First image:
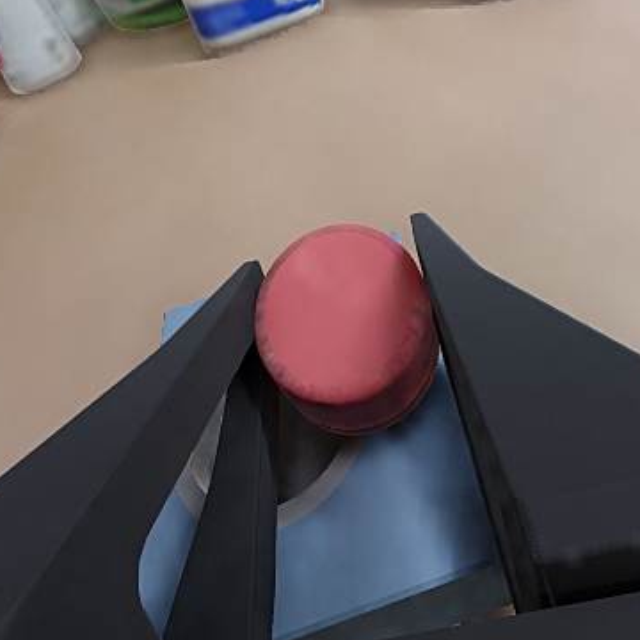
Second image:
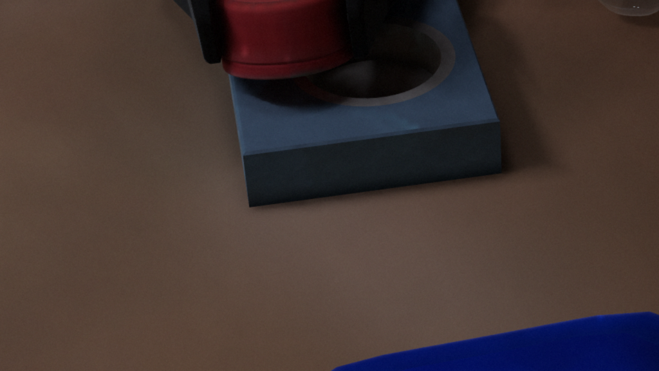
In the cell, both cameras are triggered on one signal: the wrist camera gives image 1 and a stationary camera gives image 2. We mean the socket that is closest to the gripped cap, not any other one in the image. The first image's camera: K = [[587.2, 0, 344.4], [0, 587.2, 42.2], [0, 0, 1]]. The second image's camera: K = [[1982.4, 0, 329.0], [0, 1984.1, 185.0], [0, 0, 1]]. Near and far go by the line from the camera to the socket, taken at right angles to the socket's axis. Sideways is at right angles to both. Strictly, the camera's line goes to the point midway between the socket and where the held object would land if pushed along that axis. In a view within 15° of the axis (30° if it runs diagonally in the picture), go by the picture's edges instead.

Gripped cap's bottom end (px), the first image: (357, 338)
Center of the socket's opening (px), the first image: (270, 407)
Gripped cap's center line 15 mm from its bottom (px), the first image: (340, 308)
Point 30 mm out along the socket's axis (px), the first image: (210, 310)
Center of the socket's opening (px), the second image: (371, 59)
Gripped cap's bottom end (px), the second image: (289, 58)
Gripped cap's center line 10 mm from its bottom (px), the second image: (284, 18)
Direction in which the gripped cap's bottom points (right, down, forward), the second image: [0.12, 0.93, 0.35]
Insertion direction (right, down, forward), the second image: [0.07, 0.81, 0.58]
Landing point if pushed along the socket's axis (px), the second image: (291, 78)
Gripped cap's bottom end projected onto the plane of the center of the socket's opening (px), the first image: (364, 355)

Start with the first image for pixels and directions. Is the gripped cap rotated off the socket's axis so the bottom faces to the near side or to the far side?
Far side

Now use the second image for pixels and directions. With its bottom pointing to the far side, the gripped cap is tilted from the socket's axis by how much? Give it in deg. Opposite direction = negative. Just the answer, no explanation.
-15

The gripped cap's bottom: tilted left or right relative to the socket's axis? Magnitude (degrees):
Right, 2°

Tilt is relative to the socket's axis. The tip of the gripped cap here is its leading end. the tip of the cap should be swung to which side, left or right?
left
